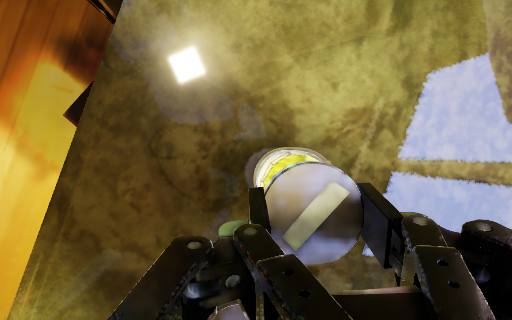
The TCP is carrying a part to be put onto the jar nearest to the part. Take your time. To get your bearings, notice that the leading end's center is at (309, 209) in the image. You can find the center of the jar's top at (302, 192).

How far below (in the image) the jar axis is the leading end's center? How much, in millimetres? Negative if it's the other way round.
7.8

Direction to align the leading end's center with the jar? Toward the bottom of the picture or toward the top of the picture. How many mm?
7.8 mm up

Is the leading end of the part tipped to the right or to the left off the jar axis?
right

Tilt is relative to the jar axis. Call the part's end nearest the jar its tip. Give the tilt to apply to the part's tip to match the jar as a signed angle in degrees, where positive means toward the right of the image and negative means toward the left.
-3.3°

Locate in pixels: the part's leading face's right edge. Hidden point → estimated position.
(358, 209)

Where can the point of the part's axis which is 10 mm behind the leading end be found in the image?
(312, 212)

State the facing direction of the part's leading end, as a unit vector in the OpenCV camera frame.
[-0.01, 0.01, 1.00]

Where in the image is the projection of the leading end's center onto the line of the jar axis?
(303, 193)

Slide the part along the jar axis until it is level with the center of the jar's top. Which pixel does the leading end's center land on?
(307, 208)
